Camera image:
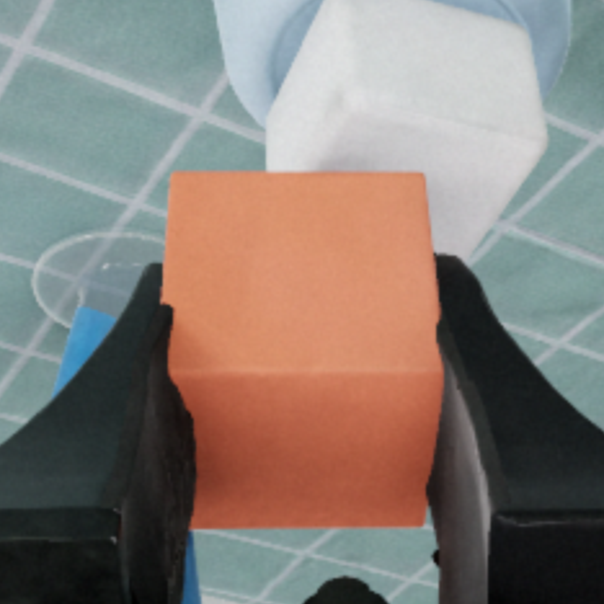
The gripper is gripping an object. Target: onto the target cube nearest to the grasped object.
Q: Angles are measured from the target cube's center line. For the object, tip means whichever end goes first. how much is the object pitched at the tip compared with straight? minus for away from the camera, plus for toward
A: -4°

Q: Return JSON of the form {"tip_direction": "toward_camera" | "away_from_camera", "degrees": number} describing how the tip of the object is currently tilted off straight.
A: {"tip_direction": "away_from_camera", "degrees": 4}

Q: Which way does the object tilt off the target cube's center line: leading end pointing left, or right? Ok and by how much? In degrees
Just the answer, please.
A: 0°

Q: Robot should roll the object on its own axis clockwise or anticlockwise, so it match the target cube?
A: clockwise

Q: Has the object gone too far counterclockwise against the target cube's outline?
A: Yes
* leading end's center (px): [296, 255]
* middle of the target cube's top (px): [405, 196]
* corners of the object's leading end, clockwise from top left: [170, 168], [425, 168], [408, 333], [181, 333]
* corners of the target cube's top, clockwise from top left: [344, 98], [553, 148], [456, 280], [266, 241]
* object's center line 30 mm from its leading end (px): [299, 424]
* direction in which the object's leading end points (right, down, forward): [-0.01, -0.71, 0.71]
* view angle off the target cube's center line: 50°
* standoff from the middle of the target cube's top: 10.8 mm
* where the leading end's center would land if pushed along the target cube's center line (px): [294, 199]
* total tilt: 4°
